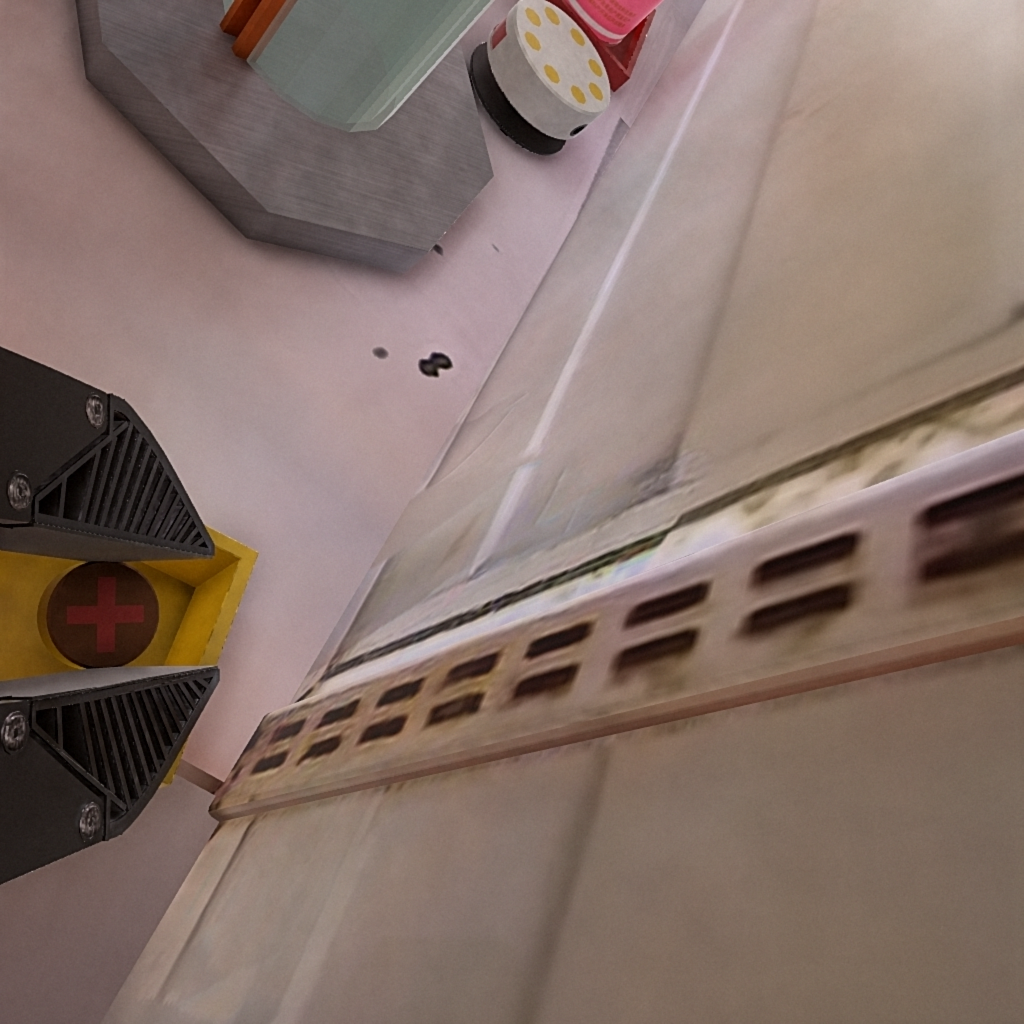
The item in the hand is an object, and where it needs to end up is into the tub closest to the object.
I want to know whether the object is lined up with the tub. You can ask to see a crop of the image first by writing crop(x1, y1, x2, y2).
crop(0, 370, 540, 910)
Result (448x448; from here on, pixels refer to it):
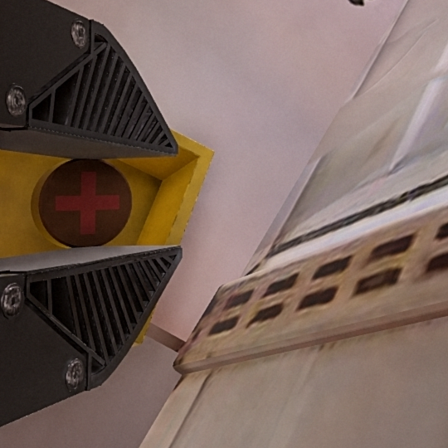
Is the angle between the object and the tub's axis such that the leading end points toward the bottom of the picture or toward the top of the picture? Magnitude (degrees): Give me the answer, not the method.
12.0° up
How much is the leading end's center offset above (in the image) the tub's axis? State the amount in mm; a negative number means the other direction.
-4
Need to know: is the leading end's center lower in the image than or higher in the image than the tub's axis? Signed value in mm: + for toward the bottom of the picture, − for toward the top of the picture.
+4
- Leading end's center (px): [77, 203]
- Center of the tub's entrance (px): [79, 195]
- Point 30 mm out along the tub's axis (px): [122, 163]
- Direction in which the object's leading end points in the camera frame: [-0.69, 0.11, 0.71]
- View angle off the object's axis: 19.8°
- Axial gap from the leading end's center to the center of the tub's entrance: 4 mm
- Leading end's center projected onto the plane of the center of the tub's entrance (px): [72, 207]
